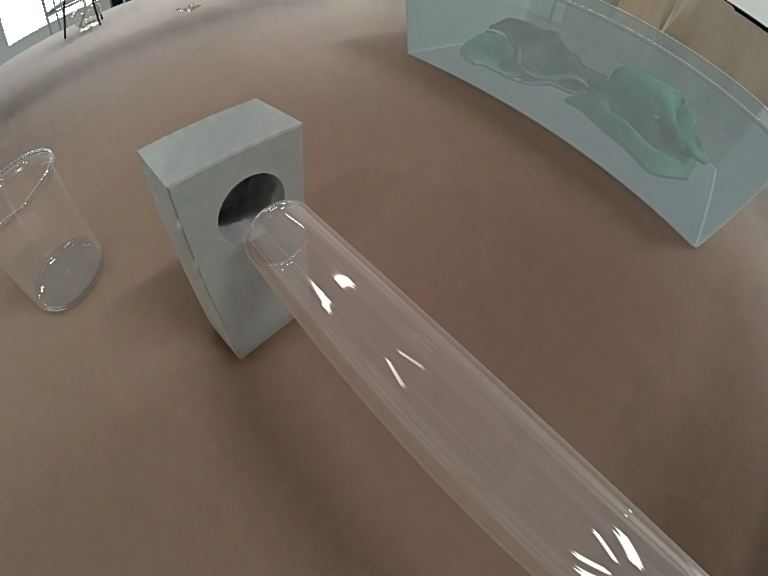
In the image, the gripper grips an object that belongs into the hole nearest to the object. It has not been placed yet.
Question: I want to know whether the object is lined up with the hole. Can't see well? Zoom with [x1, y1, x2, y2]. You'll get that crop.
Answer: [80, 100, 530, 550]
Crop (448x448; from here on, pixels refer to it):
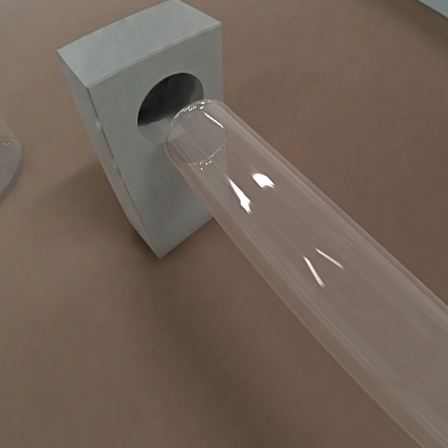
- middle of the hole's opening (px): (172, 109)
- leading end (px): (199, 133)
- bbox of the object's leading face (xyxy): [163, 98, 232, 165]
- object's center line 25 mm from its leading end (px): (260, 199)
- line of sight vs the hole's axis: 47°
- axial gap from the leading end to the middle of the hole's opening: 8.8 mm
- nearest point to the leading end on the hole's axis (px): (193, 127)
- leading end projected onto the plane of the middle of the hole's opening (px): (178, 114)
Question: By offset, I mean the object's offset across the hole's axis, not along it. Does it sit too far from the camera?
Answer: Yes.
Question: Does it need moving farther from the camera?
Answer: No.
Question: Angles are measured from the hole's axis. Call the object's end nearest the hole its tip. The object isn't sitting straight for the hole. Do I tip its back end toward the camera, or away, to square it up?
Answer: Away
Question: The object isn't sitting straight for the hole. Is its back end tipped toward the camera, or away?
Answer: Toward
